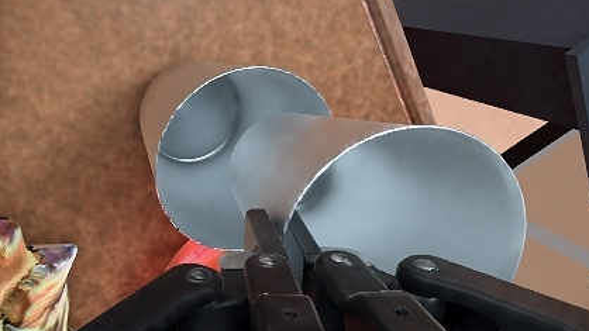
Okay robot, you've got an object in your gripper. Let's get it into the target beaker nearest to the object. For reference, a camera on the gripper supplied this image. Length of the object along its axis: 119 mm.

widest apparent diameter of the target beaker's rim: 193 px
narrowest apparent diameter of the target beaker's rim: 166 px
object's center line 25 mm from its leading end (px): [297, 179]
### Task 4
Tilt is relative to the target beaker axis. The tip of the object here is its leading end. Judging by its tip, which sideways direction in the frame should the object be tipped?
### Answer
Left
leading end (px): [280, 167]
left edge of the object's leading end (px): [229, 170]
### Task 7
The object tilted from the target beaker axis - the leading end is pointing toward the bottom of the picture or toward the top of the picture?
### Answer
down
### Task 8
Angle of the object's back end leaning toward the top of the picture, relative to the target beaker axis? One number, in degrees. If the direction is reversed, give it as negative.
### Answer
6
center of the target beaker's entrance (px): [249, 165]
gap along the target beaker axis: 26 mm
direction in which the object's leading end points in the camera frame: [-0.11, -0.30, 0.95]
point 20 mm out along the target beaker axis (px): [262, 177]
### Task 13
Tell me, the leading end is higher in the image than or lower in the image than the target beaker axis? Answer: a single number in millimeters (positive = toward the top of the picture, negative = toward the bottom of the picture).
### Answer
7
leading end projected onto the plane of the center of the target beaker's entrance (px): [262, 152]
